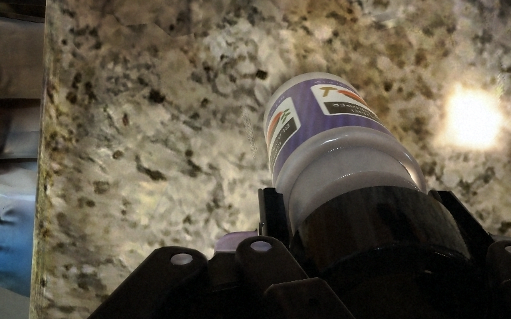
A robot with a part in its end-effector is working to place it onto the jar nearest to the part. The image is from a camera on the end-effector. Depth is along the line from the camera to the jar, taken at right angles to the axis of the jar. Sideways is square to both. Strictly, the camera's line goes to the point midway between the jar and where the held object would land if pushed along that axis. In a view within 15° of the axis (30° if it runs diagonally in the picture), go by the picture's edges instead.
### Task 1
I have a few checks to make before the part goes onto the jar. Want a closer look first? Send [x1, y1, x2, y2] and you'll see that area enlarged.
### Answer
[211, 19, 511, 319]
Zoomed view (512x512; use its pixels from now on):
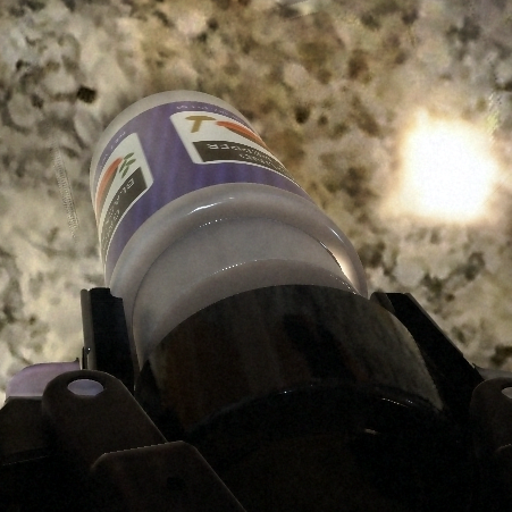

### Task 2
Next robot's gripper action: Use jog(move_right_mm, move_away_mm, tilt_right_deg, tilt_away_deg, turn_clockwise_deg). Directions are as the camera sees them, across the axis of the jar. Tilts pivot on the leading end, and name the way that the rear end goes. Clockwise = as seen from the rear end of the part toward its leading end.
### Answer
jog(0.0, -2.2, 5, -10, 0)
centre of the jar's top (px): (263, 370)
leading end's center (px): (277, 401)
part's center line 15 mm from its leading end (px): (298, 474)
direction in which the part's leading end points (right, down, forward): [-0.01, -0.54, 0.84]
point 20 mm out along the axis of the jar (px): (294, 441)
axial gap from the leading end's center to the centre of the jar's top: 6.2 mm
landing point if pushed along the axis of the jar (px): (268, 380)
